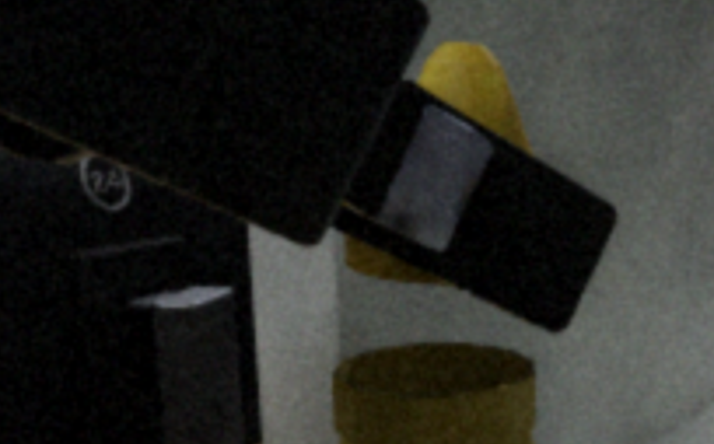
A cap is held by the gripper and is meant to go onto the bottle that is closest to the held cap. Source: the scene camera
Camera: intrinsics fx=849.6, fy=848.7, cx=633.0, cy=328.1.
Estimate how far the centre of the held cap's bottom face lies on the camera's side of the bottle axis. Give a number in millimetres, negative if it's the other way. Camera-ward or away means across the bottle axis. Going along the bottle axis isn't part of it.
-7.4
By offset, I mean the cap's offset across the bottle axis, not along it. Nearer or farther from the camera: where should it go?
nearer
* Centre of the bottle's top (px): (437, 366)
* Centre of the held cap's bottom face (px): (464, 263)
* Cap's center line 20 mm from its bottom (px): (464, 142)
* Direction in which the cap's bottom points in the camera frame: [-0.05, 0.97, 0.25]
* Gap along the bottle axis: 16.0 mm
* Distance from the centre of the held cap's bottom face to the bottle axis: 8.8 mm
